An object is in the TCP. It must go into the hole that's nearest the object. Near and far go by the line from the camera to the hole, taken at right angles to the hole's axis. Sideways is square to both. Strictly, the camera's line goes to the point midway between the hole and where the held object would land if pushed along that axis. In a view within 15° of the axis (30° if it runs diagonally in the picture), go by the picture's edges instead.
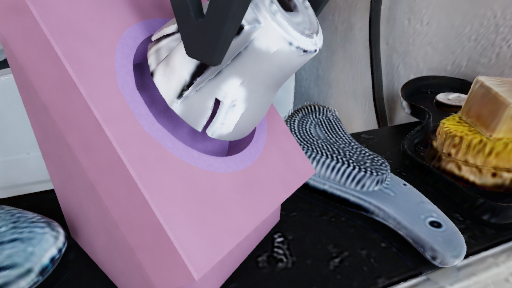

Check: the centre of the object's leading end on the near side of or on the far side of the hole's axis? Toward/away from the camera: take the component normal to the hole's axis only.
far side
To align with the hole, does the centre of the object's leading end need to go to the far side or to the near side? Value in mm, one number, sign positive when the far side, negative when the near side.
-6.5
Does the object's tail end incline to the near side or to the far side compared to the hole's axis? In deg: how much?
far side, 1°
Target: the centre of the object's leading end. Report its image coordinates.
x=209, y=81
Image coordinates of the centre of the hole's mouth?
x=203, y=91
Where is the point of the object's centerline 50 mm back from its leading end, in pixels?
x=280, y=14
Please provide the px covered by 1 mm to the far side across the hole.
1.4
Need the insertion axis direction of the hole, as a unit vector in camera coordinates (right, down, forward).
[-0.64, 0.43, 0.64]
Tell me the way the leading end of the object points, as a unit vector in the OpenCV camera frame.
[-0.66, 0.42, 0.62]
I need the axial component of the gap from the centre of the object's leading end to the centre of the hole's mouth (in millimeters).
1.5 mm
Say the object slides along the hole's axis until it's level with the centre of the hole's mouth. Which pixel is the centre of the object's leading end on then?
x=207, y=83
